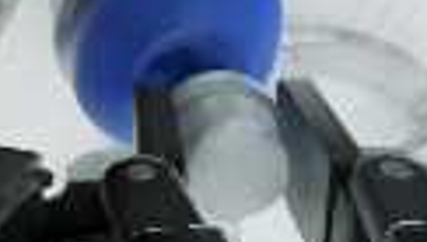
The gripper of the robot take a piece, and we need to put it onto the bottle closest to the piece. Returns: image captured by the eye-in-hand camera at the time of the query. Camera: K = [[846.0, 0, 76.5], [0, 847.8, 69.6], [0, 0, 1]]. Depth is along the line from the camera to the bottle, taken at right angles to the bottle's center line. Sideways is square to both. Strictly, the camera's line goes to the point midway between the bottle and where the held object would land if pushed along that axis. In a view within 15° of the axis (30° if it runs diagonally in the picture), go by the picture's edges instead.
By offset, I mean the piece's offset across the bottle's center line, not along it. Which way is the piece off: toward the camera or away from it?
Away from the camera, 5.6 mm.

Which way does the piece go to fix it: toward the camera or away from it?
Toward the camera, 5.6 mm.

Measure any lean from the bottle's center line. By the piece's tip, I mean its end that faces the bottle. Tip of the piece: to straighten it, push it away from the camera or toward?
Toward
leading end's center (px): [217, 125]
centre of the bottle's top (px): [190, 100]
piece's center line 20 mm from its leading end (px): [234, 165]
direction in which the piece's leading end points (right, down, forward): [0.00, -0.31, 0.95]
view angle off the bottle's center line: 25°
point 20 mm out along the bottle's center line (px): [206, 143]
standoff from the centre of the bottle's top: 4.1 mm
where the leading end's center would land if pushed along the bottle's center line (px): [214, 117]
